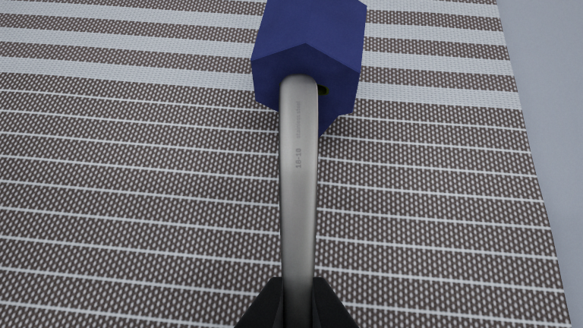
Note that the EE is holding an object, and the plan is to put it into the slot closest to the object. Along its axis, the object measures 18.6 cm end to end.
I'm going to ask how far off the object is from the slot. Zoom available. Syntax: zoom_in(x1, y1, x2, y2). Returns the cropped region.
zoom_in(200, 50, 380, 230)
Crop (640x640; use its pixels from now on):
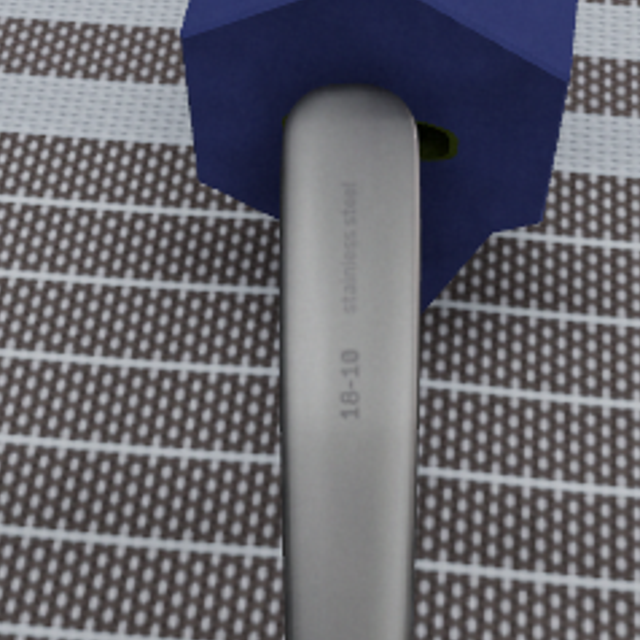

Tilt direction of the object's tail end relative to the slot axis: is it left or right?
right

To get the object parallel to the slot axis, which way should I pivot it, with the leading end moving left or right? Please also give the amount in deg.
9° right

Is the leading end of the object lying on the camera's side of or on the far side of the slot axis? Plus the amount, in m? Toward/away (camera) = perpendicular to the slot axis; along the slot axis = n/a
0.007 m to the camera's side

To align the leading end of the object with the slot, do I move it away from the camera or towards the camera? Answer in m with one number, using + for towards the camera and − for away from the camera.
-0.007

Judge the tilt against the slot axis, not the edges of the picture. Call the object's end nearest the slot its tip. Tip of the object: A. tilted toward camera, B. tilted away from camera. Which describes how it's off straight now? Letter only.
A

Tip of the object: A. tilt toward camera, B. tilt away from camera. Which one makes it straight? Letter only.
B

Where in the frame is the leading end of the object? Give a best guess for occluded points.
(350, 85)

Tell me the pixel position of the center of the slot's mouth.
(369, 135)

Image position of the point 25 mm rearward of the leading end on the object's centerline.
(349, 308)

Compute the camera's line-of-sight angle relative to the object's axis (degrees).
52

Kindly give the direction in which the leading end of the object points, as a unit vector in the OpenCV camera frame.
[0.01, -0.90, 0.43]

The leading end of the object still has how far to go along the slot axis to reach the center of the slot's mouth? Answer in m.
0.000 m

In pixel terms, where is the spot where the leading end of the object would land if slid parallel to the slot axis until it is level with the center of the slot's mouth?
(350, 84)

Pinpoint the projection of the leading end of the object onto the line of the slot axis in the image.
(369, 137)
